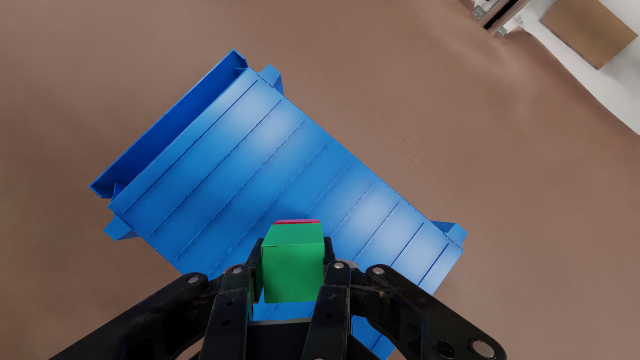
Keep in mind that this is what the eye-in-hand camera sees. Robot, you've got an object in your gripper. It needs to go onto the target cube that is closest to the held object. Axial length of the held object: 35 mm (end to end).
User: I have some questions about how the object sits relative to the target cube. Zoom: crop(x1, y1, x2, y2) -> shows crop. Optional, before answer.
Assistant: crop(250, 200, 350, 300)
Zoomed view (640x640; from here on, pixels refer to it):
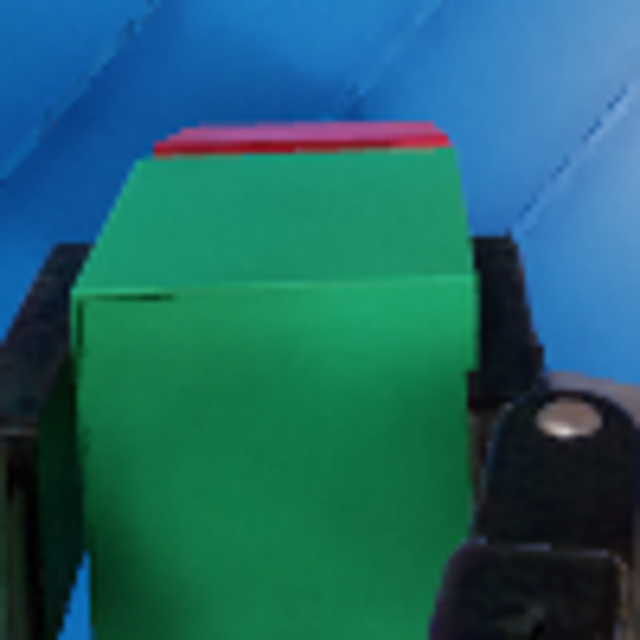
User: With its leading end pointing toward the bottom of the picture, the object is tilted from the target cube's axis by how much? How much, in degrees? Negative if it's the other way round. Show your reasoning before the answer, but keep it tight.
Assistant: Leading end at (303, 302)
30 mm back along its center line: (285, 443)
If it were straight, that would be at (294, 358)
The difference has a component of 87.1 px toward the bottom of the picture
At about 11.28 px/mm, that's 87.1 / 11.28 = 7.7 mm
Its back end leans asin(7.7 / 30) = 15° that way, so its leading end points toward the top of the picture
Final answer: -15
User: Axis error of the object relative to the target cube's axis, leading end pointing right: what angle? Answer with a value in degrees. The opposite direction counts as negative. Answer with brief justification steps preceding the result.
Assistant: Leading end at (303, 302)
30 mm back along its center line: (285, 443)
If it were straight, that would be at (294, 358)
The difference has a component of 8.5 px left
At about 10.94 px/mm, that's 8.5 / 10.94 = 0.8 mm
Its back end leans asin(0.8 / 30) = 2° that way, so its leading end points right
Final answer: 2
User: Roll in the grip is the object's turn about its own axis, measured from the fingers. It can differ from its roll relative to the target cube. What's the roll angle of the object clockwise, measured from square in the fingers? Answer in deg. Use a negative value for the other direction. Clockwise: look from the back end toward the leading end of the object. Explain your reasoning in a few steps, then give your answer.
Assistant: Across its leading end, its midline runs from (145, 308) to (459, 296)
Square in the fingers, that would run from (145, 311) to (459, 292)
So it's rolled about 1° clockwise
Final answer: 1
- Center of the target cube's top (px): (304, 292)
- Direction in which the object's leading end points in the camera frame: [-0.04, -0.14, 0.99]
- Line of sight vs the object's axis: 25°
